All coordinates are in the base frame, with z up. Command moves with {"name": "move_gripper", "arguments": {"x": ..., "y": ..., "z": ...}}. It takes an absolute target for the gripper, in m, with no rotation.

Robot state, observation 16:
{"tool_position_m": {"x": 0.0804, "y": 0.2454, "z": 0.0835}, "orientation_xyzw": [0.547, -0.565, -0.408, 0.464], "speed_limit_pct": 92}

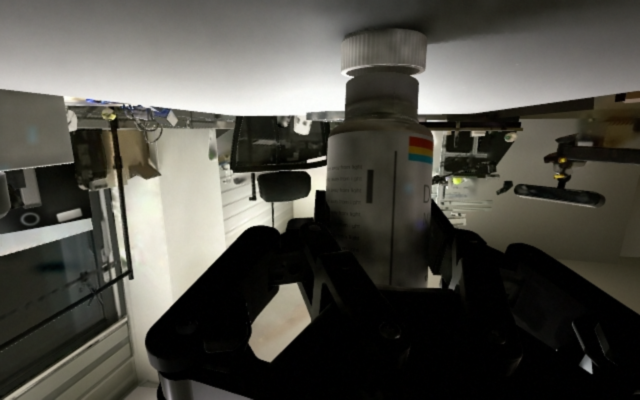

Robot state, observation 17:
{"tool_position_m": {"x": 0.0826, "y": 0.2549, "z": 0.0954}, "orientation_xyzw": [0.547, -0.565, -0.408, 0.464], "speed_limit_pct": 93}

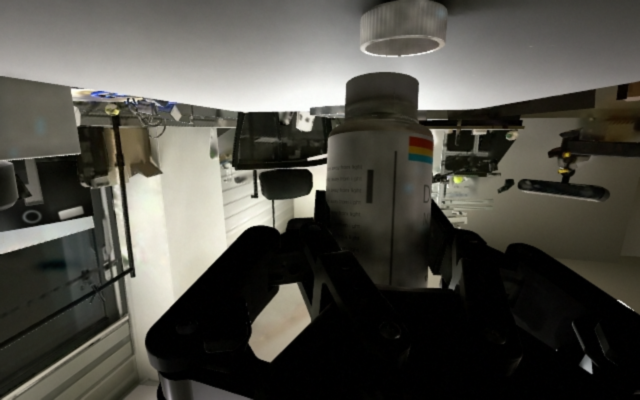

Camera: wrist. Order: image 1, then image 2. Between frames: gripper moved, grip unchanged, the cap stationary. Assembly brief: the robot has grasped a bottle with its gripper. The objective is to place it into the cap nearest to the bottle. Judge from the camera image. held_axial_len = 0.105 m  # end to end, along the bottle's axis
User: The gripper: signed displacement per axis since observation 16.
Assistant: {"x": 0.0022, "y": 0.0095, "z": 0.0119}
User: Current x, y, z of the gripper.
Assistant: {"x": 0.0826, "y": 0.2549, "z": 0.0954}
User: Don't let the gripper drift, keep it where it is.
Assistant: {"name": "move_gripper", "arguments": {"x": 0.0826, "y": 0.2549, "z": 0.0954}}
